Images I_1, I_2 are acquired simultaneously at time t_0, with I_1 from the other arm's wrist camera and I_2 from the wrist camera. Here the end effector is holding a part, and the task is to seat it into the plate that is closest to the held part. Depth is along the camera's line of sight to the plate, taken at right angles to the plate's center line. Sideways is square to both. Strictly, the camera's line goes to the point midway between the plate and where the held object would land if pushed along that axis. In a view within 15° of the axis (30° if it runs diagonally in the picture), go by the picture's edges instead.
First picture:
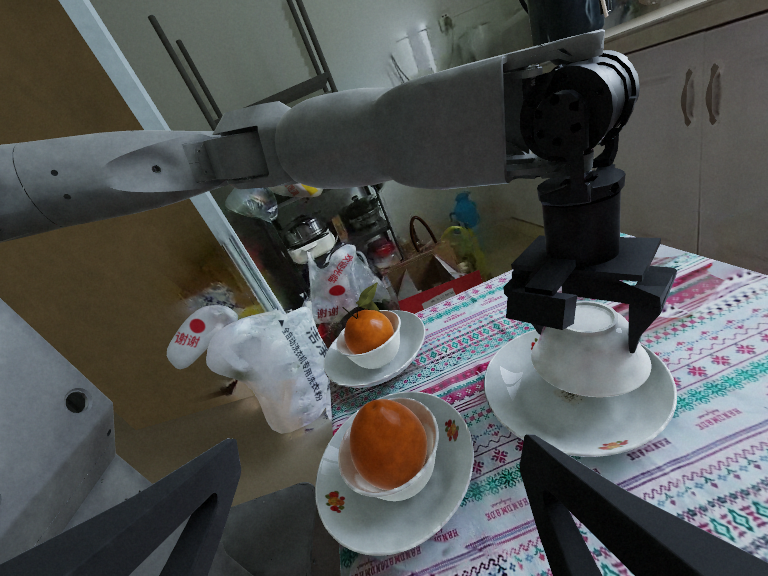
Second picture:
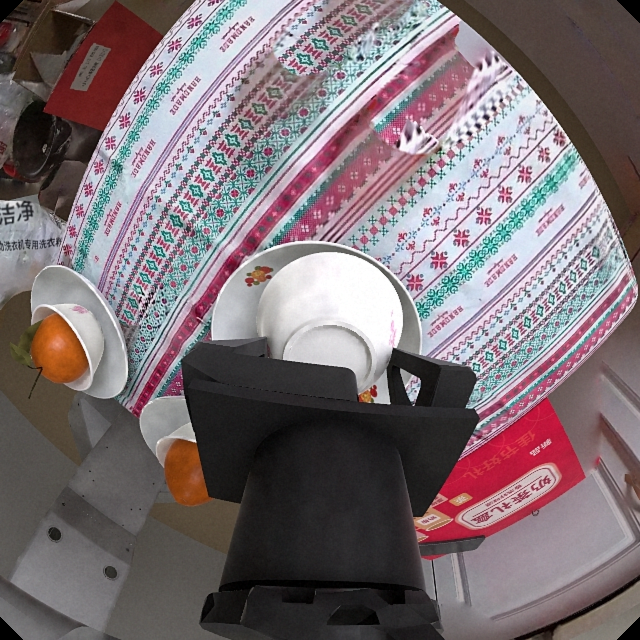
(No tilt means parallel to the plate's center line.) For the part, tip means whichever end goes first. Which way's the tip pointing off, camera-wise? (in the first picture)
Toward the camera.
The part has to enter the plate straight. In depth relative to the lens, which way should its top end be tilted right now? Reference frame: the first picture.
Toward the lens
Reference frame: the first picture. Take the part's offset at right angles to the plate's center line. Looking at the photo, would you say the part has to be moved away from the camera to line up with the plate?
No
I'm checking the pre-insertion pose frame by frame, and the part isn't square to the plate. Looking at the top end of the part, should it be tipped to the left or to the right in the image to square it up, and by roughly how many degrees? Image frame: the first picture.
To the left, about 4°
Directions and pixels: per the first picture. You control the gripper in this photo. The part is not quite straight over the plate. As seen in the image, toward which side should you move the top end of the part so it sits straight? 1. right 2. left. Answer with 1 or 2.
2
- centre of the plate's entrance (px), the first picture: [567, 377]
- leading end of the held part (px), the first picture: [586, 358]
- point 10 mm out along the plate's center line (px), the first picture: [566, 370]
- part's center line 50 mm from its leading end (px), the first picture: [585, 321]
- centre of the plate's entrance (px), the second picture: [313, 351]
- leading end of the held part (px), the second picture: [329, 325]
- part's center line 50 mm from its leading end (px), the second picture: [329, 358]
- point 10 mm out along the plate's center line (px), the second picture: [311, 357]
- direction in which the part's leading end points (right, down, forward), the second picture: [0.03, -0.37, 0.93]
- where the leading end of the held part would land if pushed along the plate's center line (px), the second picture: [330, 321]
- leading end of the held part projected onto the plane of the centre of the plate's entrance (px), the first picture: [586, 362]
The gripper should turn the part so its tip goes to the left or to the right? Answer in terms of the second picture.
So the tip goes to the right.
